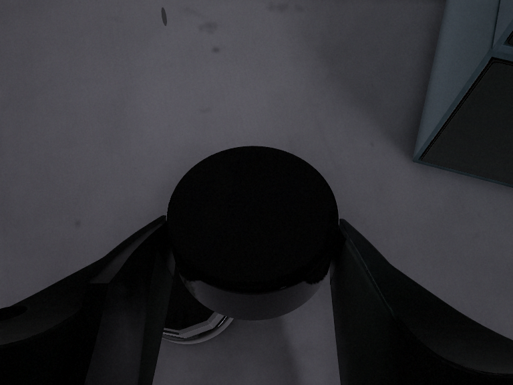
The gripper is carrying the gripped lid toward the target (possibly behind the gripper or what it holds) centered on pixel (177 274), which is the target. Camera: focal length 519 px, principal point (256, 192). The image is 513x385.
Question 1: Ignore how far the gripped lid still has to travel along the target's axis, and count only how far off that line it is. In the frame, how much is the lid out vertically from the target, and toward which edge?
4 mm, toward the top edge
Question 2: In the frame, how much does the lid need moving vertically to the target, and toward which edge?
4 mm, toward the bottom edge
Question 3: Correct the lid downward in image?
Yes
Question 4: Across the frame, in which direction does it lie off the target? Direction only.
right
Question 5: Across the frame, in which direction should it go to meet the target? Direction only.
left
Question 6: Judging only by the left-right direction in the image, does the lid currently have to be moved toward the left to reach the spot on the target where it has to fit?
Yes
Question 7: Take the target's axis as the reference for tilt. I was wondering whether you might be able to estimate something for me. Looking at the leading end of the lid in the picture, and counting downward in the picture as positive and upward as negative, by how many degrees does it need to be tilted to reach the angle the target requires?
-15°
